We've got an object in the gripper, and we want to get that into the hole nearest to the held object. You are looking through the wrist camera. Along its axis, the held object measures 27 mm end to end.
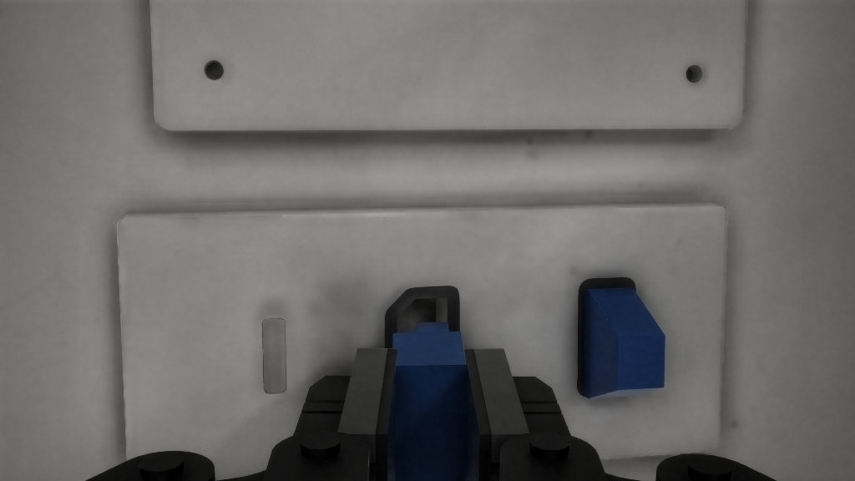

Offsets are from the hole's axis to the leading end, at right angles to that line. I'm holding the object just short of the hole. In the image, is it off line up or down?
down
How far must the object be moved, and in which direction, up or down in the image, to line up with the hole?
3.6 mm up
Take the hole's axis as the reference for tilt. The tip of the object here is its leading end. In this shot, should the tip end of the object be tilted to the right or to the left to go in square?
It should be tilted to the left.
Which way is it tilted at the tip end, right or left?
right
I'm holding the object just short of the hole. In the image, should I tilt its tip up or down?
Down
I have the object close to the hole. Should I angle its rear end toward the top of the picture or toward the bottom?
Top
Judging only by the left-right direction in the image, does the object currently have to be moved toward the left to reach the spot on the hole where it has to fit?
Yes
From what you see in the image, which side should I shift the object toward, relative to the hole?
The left
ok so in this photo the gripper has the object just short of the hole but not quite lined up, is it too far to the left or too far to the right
too far to the right
